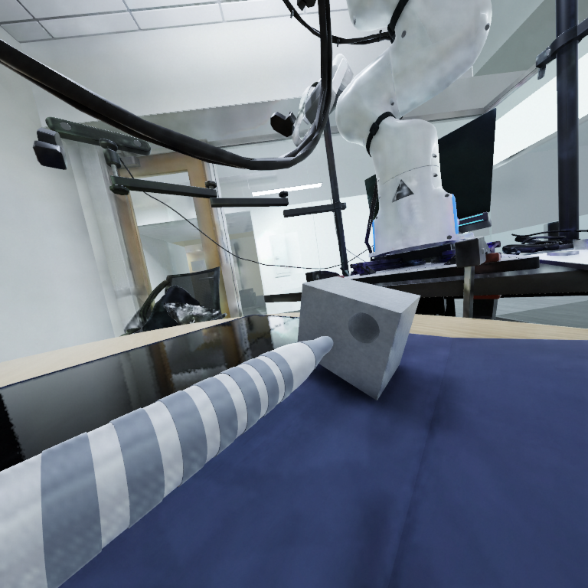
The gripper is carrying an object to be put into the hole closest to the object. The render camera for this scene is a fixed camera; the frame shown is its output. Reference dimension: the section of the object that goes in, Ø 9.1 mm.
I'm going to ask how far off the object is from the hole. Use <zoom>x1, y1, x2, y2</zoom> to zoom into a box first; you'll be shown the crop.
<zoom>250, 260, 460, 470</zoom>
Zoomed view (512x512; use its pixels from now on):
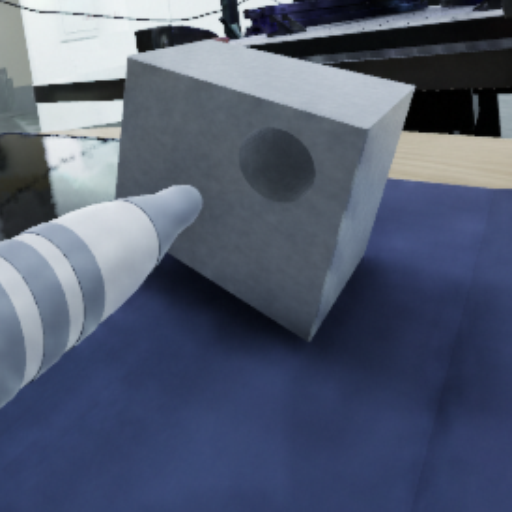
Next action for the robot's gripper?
Swing the object's rear end 7 degrees left and 8 degrees toward the bottom of the picture, pivoting on its leading end. Shift the object 6 mm toward the bottom of the picture. Then slide it straight in.
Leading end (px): (190, 198)
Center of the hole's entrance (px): (274, 165)
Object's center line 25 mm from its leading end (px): (52, 283)
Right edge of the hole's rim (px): (315, 177)
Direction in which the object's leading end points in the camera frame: [0.59, -0.05, 0.81]
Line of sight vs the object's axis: 31 degrees
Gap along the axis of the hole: 29 mm
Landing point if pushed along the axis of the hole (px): (285, 137)
